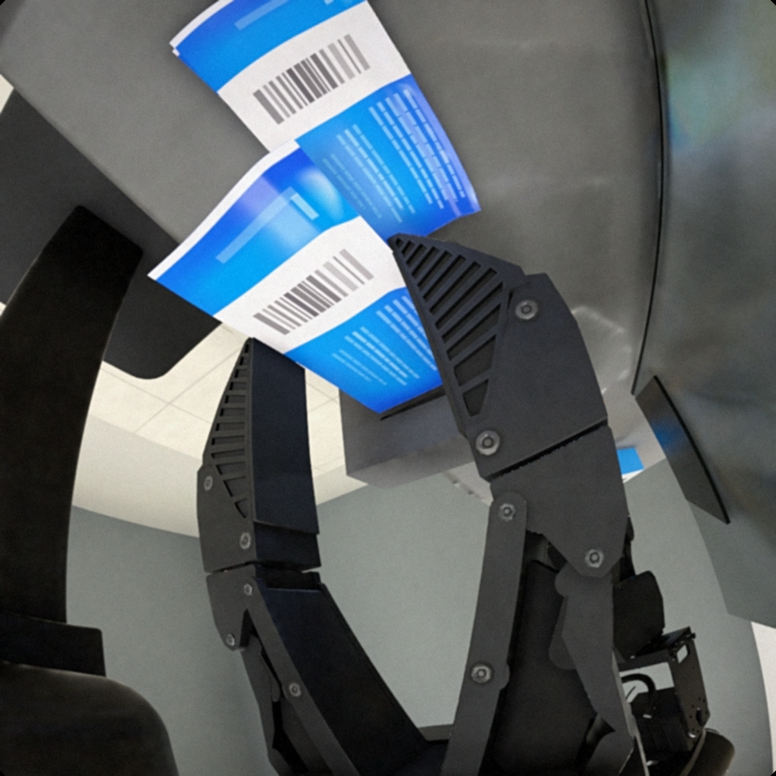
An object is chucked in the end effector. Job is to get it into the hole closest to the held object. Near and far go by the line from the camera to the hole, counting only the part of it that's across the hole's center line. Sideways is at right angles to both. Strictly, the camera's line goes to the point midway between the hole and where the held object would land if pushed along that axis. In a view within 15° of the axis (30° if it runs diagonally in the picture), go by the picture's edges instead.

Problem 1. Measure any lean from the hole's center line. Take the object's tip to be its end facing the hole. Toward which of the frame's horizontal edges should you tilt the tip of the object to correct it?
Toward the bottom edge
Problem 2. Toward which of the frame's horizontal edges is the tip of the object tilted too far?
Toward the top edge
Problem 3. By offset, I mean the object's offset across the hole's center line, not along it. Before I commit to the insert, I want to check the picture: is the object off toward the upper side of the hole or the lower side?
It's off toward the upper side in the picture.
